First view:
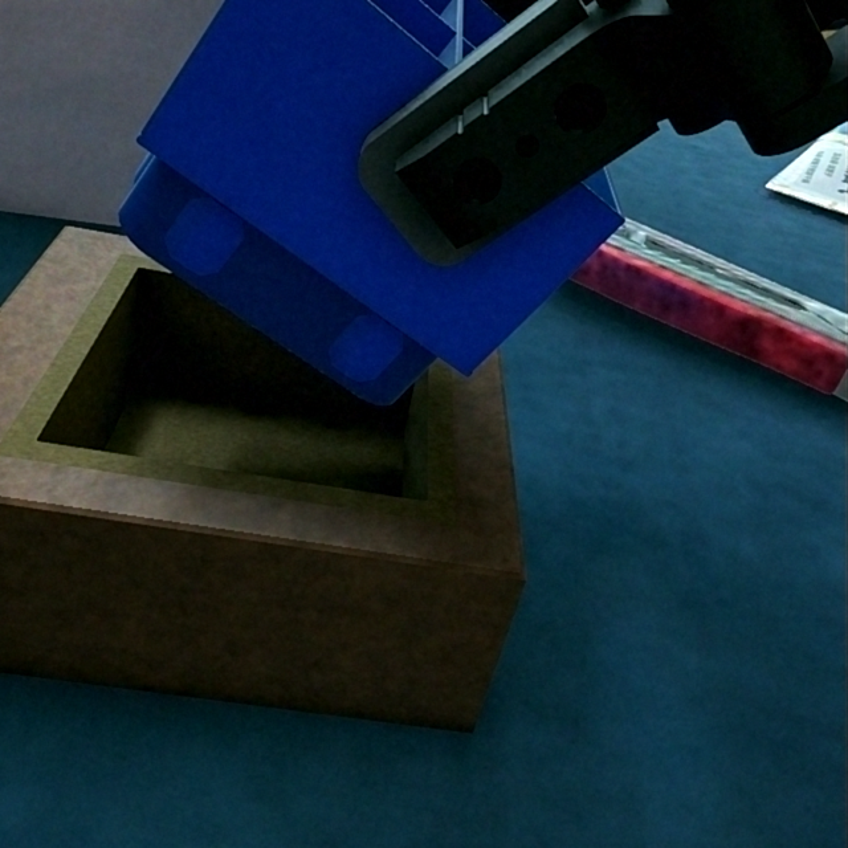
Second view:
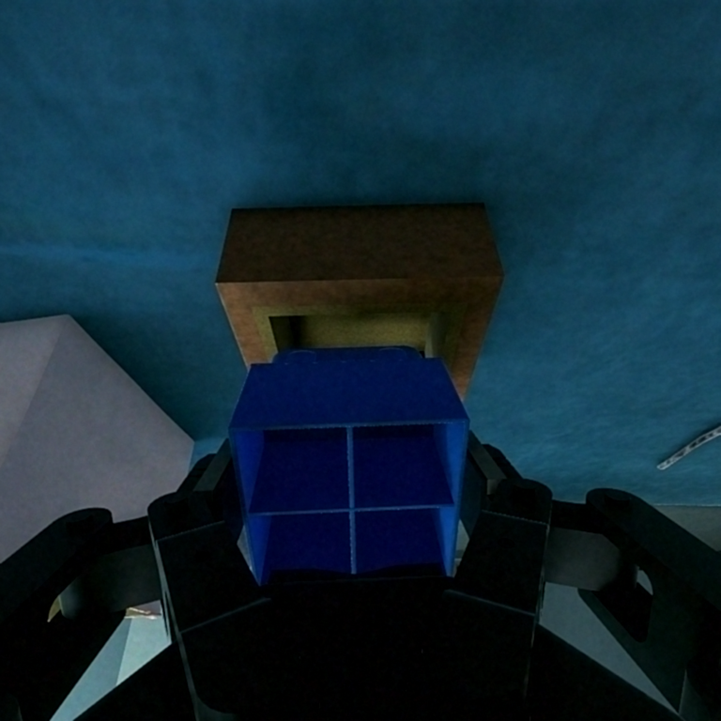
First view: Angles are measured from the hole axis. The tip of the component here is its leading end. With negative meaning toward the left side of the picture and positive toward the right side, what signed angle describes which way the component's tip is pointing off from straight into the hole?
-28°
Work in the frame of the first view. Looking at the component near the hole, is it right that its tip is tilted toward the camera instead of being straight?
No
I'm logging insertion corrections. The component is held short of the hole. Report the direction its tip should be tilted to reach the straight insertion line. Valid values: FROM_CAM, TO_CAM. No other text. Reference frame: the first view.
TO_CAM
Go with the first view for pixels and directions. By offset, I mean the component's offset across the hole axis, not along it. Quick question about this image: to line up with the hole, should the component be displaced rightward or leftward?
It should be displaced leftward.
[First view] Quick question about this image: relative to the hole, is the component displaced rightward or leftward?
It's displaced rightward.
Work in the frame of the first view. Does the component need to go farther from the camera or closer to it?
Closer to the camera, by 5.4 mm.
